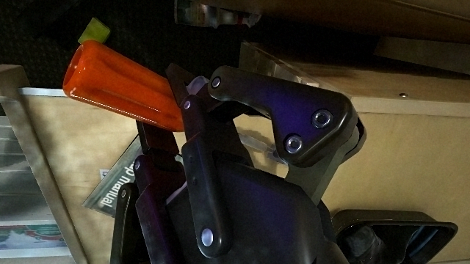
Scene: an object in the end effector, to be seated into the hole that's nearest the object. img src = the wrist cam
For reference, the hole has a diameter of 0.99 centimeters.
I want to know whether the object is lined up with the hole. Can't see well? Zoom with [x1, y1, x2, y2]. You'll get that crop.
[230, 100, 330, 200]
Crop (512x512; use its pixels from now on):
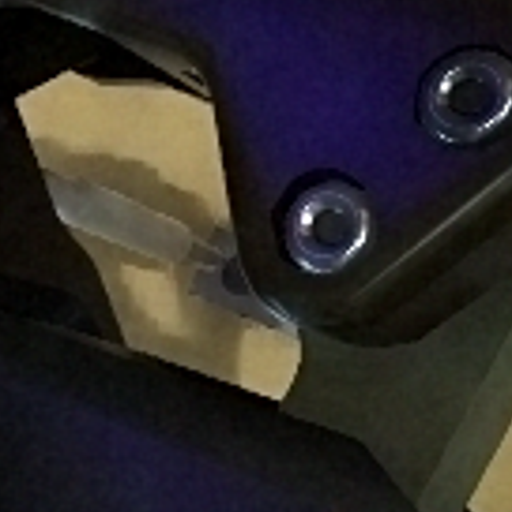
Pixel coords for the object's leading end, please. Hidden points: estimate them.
(223, 264)
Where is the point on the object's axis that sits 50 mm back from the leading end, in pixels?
(96, 210)
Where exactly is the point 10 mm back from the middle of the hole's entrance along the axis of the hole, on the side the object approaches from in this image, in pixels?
(225, 268)
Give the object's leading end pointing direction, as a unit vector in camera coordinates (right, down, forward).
[0.61, 0.28, 0.74]
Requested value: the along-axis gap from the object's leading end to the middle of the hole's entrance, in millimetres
17.6 mm
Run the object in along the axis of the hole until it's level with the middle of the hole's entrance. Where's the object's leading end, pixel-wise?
(250, 276)
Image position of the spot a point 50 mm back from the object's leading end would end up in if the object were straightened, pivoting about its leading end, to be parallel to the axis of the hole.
(126, 221)
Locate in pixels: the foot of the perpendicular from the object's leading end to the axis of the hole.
(213, 263)
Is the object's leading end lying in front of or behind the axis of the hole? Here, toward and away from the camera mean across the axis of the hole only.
In front
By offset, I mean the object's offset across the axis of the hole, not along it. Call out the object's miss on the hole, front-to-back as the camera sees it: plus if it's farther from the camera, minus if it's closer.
-2.2 mm
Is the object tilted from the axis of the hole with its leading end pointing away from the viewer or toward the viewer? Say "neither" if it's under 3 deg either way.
Toward
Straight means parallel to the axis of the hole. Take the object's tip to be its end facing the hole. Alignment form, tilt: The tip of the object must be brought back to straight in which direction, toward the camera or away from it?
The tip must be brought back 7.9° away from the camera.
